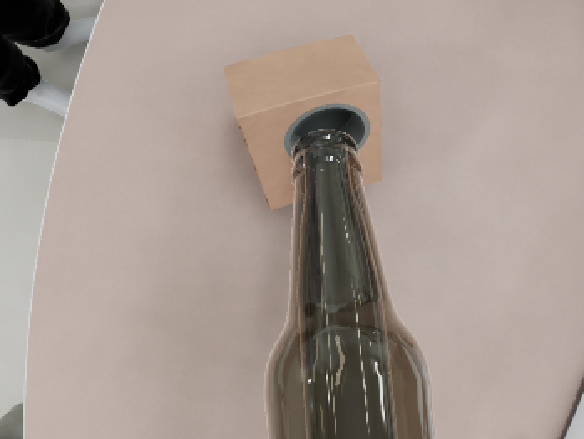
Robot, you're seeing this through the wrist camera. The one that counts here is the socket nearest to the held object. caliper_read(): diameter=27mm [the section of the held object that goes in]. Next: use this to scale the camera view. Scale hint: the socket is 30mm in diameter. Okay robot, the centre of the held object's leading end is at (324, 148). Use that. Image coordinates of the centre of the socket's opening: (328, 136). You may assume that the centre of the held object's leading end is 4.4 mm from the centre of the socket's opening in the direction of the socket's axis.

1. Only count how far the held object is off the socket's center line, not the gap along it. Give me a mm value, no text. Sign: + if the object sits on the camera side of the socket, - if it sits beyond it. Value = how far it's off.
-1.5

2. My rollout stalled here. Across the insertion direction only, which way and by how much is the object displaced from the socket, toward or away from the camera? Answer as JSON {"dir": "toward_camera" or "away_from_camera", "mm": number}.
{"dir": "away_from_camera", "mm": 1.5}

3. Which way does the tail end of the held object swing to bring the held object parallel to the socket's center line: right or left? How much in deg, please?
11° right

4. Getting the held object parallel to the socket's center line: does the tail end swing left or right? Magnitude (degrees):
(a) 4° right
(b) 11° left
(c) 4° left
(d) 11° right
d

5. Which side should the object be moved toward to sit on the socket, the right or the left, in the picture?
right

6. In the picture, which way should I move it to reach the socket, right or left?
right

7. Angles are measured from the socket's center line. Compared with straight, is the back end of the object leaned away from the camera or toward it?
Away from the camera

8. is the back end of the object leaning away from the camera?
yes
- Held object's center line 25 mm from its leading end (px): (329, 199)
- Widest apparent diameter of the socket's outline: 77 px
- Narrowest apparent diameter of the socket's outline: 51 px
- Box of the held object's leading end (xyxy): [291, 127, 357, 168]
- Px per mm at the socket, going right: 2.6
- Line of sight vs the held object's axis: 50°
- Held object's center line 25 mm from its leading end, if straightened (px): (342, 195)
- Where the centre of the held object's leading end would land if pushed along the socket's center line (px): (321, 141)
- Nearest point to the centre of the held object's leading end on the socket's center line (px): (330, 143)
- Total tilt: 11°
